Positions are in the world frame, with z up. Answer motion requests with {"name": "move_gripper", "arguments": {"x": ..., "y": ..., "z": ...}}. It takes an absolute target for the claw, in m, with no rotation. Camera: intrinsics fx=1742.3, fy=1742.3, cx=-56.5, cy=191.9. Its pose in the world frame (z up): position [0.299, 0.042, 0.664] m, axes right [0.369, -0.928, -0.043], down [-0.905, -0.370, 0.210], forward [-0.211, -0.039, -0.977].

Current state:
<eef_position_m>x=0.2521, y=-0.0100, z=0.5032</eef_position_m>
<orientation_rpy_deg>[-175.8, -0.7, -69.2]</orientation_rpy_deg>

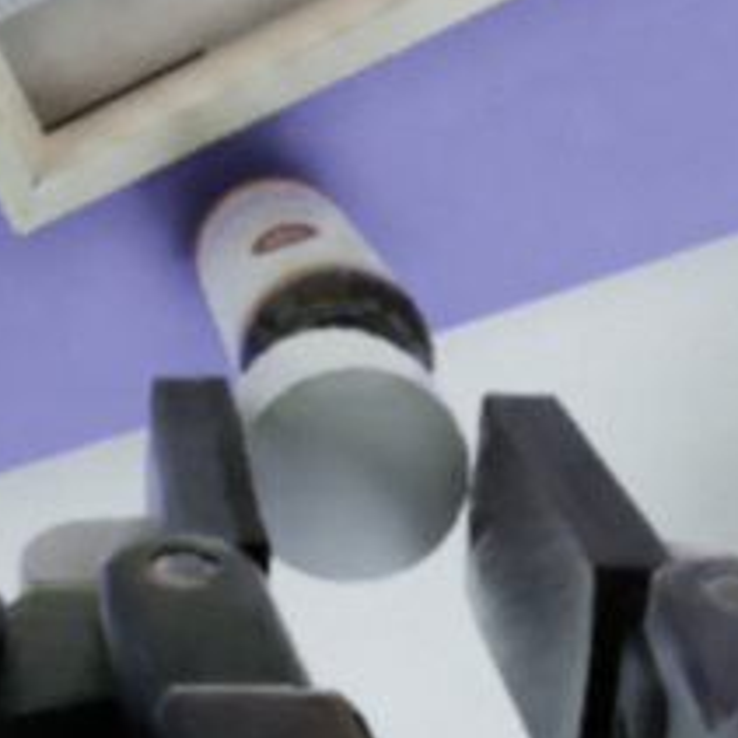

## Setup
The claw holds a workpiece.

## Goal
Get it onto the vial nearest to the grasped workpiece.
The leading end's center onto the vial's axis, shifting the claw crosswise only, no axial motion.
{"name": "move_gripper", "arguments": {"x": 0.2485, "y": -0.0209, "z": 0.5032}}
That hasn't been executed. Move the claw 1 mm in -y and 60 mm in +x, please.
{"name": "move_gripper", "arguments": {"x": 0.3121, "y": -0.0110, "z": 0.5032}}
